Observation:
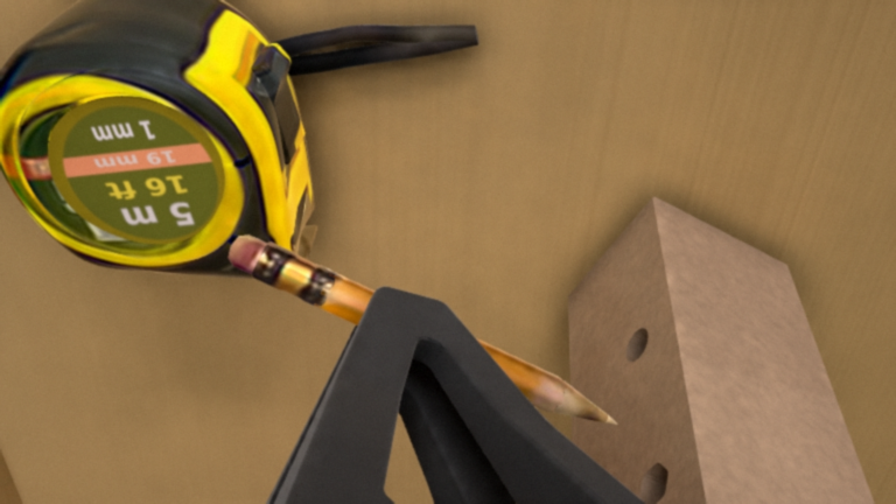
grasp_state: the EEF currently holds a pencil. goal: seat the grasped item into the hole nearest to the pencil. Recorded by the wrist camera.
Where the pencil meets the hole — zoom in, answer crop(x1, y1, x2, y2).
crop(490, 264, 730, 504)
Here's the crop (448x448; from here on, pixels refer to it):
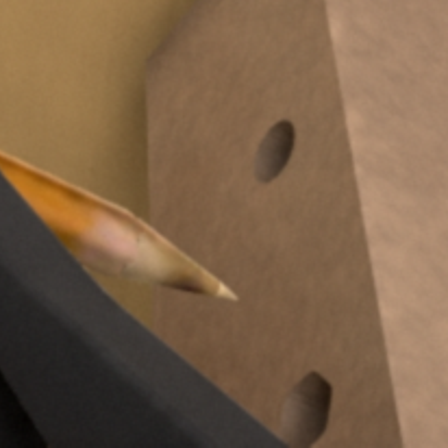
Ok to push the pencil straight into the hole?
Not yet. Move the pencil 8.3 mm toward the bottom of the picture and 3.6 mm nearer to the camera. Then guide it straight in.
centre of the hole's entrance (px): [305, 413]
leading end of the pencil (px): [239, 300]
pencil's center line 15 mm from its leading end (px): [120, 243]
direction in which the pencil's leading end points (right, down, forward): [0.88, 0.44, 0.18]
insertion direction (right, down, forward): [0.89, 0.41, 0.21]
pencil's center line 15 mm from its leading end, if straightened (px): [120, 248]
